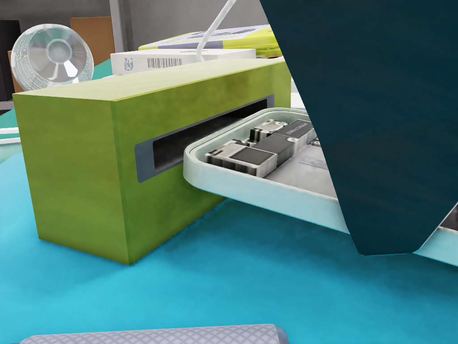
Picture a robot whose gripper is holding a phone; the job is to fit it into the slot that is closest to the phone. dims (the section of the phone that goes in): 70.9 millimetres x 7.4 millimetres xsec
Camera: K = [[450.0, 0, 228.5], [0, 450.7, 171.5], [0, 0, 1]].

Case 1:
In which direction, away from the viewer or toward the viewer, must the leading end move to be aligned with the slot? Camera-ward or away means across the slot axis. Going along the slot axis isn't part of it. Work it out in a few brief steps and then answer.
Leading end at (229, 134), slot at (221, 128)
Gap along the axis ≈ 2.2 mm
Pushed straight in, it lands at (223, 134)
Its miss has a component of 2.3 px away from the viewer
Scale that way ≈ 1.48 px/mm
Offset = 2.3 / 1.48 = 1.6 mm
Answer: toward

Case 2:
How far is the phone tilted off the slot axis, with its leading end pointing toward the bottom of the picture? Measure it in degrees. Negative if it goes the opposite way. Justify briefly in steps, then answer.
Leading end at (229, 134)
30 mm back along its center line: (315, 155)
If it were straight, that would be at (316, 143)
The difference has a component of 11.7 px toward the bottom of the picture
At about 3.32 px/mm, that's 11.7 / 3.32 = 3.5 mm
Its tail end leans asin(3.5 / 30) = 7° that way, so its leading end points toward the top of the picture
Answer: -7

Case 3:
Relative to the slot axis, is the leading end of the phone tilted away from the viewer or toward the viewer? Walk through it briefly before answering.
Leading end at (229, 134)
30 mm back along its center line: (315, 155)
If it were straight, that would be at (316, 143)
The difference has a component of 1.4 px away from the viewer
At about 1.02 px/mm, that's 1.4 / 1.02 = 1.4 mm
Its tail end leans asin(1.4 / 30) = 3° that way, so its leading end points toward the viewer
Answer: toward

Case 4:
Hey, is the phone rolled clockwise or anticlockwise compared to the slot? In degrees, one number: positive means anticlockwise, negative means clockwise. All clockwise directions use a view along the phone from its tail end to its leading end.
+1
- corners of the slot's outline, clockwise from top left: (152, 141), (267, 98), (267, 119), (155, 172)
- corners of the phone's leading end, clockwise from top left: (179, 147), (266, 107), (264, 125), (178, 172)
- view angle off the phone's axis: 64°
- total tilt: 7°
